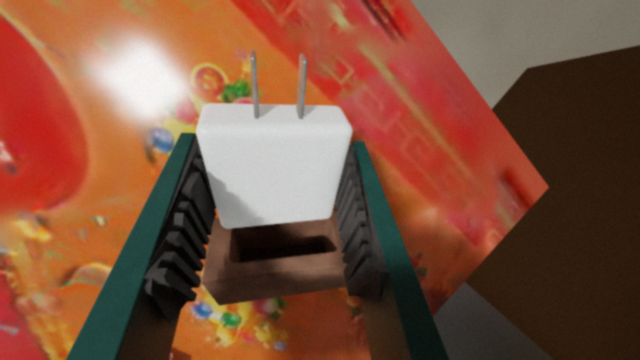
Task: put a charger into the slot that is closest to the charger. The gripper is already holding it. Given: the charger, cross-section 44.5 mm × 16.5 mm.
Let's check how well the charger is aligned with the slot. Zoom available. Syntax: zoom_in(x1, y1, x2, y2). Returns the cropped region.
zoom_in(120, 10, 410, 300)
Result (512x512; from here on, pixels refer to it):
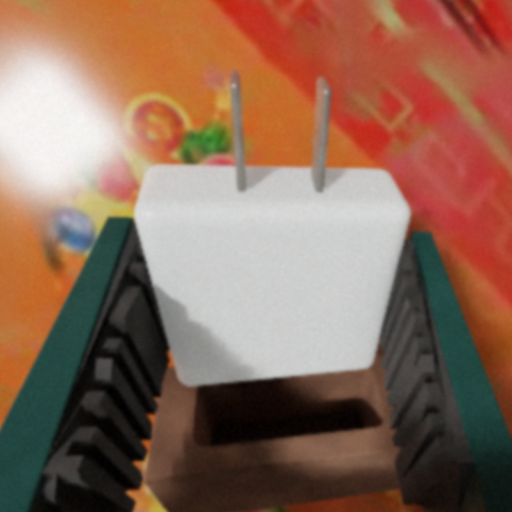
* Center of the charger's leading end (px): (279,355)
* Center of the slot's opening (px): (291,402)
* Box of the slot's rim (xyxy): [191, 365, 387, 448]
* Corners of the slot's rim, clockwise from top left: (197,380), (373,365), (387,426), (191,448)
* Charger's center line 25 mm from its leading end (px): (279,276)
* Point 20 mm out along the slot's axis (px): (291,357)
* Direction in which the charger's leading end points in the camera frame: [-0.12, 0.73, 0.67]
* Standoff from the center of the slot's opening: 9 mm
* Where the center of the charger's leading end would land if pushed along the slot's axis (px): (279,374)
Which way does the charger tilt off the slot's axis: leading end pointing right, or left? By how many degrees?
1 deg left
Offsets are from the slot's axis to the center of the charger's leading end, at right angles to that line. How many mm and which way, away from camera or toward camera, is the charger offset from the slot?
8 mm away from the camera.
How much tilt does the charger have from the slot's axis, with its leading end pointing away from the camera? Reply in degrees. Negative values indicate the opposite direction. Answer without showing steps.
-5
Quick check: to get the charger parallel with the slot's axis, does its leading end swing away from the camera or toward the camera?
Away
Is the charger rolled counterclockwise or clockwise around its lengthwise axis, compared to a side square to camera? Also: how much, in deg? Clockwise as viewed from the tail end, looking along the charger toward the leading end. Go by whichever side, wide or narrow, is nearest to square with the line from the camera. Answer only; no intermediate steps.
5 deg counterclockwise
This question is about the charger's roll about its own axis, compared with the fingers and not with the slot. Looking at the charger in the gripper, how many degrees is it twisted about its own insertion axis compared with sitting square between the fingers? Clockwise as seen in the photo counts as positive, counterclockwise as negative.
-6°
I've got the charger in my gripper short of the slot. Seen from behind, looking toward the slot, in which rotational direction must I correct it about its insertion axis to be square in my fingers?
Clockwise
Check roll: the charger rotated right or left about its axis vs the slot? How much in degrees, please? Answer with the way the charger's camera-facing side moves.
2 deg right
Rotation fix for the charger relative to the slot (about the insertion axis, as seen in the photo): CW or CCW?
CW
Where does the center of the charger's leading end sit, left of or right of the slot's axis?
Left
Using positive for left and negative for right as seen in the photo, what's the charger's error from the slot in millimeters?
+3 mm
